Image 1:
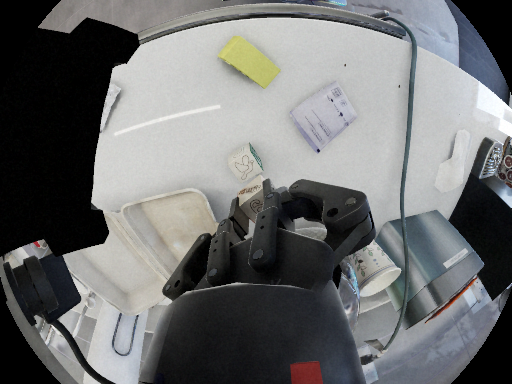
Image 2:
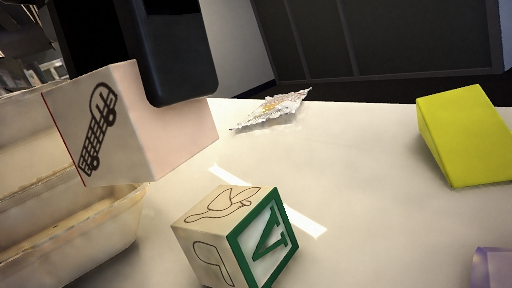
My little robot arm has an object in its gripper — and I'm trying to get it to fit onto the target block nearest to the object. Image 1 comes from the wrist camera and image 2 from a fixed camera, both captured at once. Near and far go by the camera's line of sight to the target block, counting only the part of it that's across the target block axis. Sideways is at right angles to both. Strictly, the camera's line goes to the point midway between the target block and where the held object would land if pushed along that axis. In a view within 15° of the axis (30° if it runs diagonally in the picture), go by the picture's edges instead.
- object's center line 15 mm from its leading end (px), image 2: x=136, y=116
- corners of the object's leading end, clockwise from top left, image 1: x=237, y=192, x=260, y=174, x=277, y=192, x=255, y=208
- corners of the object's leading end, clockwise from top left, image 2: x=85, y=188, x=154, y=149, x=220, y=138, x=157, y=182
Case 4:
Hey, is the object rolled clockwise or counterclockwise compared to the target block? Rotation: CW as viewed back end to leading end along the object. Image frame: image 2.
counterclockwise
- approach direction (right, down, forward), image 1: [-0.08, -0.55, 0.83]
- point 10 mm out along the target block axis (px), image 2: x=213, y=183
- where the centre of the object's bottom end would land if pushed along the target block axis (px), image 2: x=192, y=238
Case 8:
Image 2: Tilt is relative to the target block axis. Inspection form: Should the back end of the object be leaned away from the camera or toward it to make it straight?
The back end should be leaned 2° toward the camera.
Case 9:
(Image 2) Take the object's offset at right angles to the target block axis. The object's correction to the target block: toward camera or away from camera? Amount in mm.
Away from camera, 12.0 mm.
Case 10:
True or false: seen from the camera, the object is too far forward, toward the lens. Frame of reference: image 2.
True
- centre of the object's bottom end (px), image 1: x=257, y=192
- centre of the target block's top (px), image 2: x=222, y=205
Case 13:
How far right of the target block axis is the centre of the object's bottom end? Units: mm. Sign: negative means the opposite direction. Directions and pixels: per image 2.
-14.2
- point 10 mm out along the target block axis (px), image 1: x=245, y=171
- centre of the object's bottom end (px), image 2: x=155, y=162
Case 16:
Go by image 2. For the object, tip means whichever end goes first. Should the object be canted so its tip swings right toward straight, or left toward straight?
Right
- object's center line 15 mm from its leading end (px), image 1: x=258, y=200
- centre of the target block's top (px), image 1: x=245, y=167
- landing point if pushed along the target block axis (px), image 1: x=255, y=178
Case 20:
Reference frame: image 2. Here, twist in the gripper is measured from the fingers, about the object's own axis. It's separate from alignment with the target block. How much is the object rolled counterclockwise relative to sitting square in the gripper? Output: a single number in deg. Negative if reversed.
+8
